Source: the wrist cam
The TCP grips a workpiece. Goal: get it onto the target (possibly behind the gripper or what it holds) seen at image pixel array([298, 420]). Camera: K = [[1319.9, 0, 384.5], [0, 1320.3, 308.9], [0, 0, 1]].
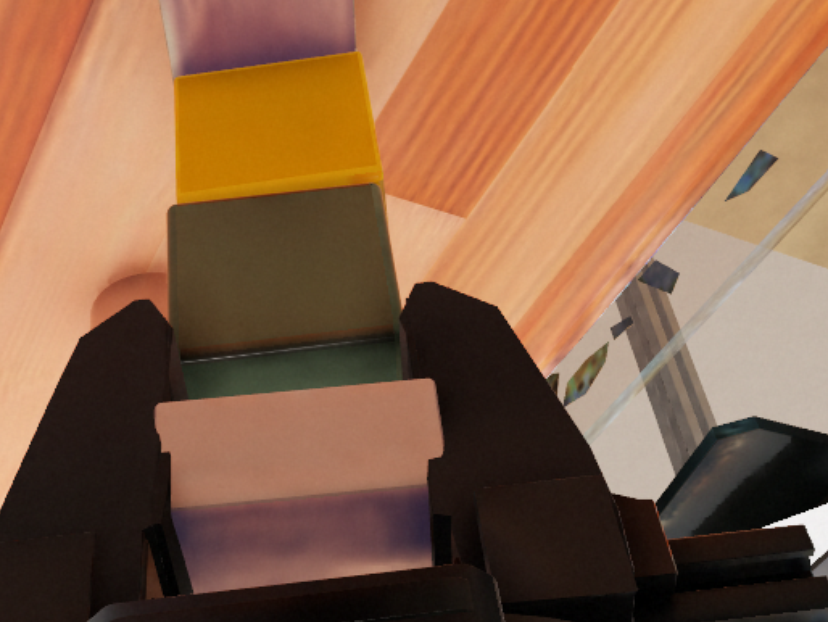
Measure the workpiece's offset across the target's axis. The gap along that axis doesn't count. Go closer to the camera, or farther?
Farther.

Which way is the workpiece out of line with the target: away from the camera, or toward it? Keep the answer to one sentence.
It is out of line toward the camera.
